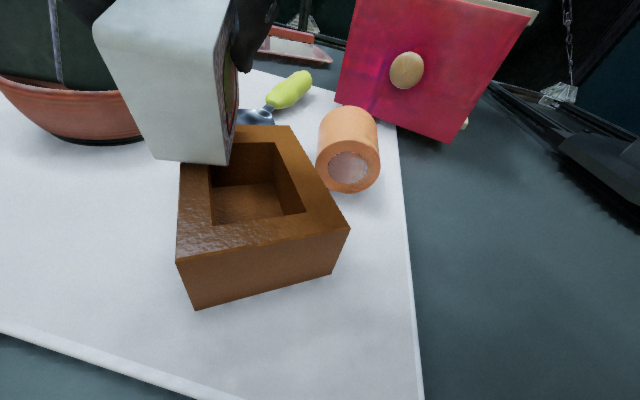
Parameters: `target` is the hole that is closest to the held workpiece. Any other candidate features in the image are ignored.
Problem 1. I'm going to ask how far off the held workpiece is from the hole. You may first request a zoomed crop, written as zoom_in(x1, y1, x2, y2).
zoom_in(30, 0, 370, 340)
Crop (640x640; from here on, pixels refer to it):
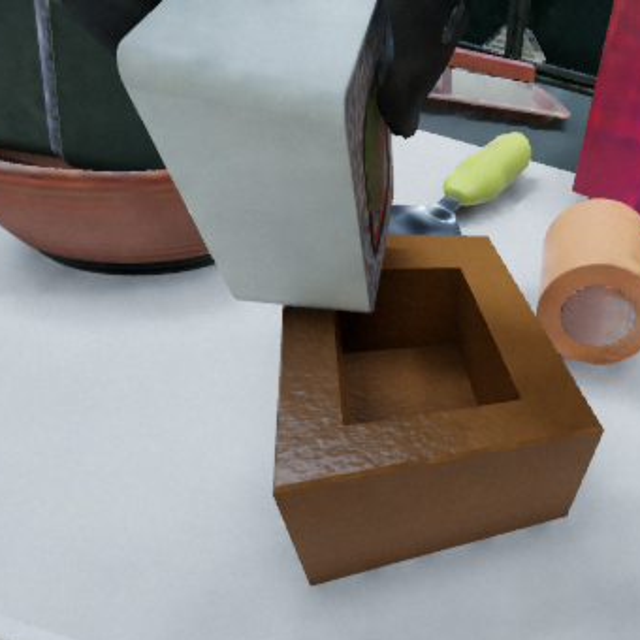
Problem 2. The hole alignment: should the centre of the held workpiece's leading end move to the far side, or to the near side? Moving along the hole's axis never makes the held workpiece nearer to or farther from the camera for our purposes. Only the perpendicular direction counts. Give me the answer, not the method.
near side
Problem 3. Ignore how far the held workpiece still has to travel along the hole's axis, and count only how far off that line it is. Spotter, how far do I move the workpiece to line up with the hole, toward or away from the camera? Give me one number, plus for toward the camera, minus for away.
+21.0 mm
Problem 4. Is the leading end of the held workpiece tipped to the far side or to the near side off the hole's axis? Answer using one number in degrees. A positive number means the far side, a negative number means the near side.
15
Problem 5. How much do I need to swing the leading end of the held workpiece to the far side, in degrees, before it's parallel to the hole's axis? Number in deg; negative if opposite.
-15
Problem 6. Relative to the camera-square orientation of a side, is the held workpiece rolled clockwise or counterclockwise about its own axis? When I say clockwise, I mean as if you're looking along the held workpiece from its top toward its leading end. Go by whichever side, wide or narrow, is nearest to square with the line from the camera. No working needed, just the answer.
clockwise
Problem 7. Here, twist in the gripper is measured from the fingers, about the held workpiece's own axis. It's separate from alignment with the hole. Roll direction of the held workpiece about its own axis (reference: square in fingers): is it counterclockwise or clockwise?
clockwise
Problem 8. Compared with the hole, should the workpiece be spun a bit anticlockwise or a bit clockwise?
anticlockwise
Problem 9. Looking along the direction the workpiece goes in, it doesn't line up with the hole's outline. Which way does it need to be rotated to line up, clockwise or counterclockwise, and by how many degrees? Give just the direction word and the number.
counterclockwise 14
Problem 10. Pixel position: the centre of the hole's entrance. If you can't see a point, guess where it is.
(415, 327)
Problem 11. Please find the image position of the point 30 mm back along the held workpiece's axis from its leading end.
(291, 72)
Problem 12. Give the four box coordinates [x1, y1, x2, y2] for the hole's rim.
[329, 267, 522, 426]
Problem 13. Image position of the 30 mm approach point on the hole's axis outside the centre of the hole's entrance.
(414, 153)
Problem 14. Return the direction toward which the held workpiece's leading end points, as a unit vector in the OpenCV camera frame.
[-0.24, 0.53, 0.81]
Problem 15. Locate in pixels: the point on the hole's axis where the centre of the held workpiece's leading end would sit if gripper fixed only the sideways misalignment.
(415, 301)
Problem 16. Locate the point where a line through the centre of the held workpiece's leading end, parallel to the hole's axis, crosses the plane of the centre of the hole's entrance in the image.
(331, 268)
